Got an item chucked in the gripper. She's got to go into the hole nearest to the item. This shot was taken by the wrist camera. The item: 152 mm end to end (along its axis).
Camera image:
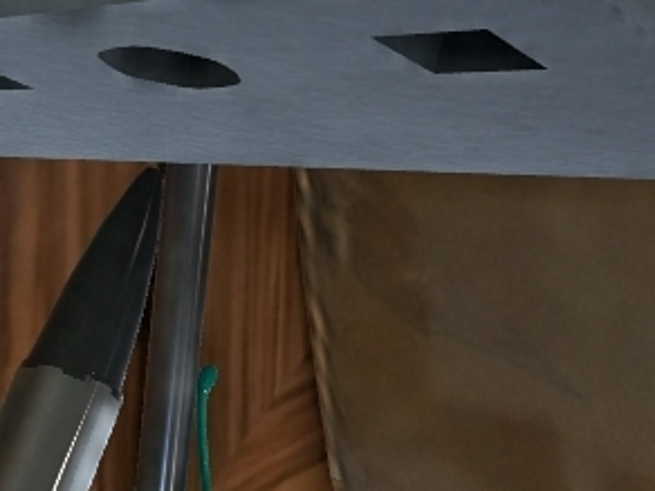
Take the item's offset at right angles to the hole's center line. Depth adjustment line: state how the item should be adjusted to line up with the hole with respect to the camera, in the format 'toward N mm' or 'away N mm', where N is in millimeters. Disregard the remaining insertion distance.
away 2.3 mm
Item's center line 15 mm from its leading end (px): [87, 339]
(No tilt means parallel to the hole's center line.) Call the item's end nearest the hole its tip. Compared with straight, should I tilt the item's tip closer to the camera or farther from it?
Closer to the camera.
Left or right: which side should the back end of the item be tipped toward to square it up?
Right
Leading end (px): [154, 170]
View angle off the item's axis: 69.5°
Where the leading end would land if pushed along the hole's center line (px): [177, 63]
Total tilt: 14.9°
